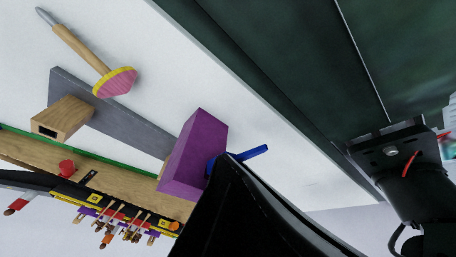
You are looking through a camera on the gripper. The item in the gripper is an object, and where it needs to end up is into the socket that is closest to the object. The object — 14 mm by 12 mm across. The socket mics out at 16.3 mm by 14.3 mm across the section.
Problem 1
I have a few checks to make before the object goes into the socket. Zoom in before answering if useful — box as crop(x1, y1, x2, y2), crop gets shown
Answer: crop(150, 90, 250, 190)
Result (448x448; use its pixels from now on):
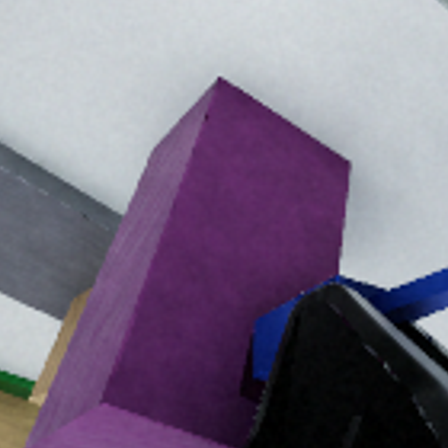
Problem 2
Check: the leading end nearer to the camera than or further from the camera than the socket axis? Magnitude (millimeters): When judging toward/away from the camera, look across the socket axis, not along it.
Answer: 0 mm
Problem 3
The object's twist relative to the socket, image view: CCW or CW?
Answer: CCW
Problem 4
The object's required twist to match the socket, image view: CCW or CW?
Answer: CW
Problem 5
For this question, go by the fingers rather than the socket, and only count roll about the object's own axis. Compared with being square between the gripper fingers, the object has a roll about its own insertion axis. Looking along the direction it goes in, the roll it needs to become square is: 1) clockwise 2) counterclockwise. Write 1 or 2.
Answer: 1
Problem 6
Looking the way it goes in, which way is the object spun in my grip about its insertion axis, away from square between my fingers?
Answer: Counterclockwise
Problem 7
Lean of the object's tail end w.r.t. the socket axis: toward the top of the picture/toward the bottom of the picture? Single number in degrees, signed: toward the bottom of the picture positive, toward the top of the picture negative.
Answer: +1
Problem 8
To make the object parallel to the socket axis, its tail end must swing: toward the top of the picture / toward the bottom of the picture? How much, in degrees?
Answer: 1° up
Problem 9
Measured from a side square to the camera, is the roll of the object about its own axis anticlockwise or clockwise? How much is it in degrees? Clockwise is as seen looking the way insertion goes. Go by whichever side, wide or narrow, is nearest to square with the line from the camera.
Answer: 29° clockwise
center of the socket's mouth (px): (277, 374)
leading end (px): (281, 353)
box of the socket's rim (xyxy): [238, 329, 312, 421]
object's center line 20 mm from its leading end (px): (343, 324)
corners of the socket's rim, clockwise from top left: (252, 329), (312, 356), (303, 421), (238, 395)
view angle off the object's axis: 39°
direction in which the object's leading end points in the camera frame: [-0.65, 0.46, 0.61]
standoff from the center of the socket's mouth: 4 mm
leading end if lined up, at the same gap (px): (288, 369)
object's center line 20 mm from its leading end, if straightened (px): (343, 322)
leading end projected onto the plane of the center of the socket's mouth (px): (270, 359)
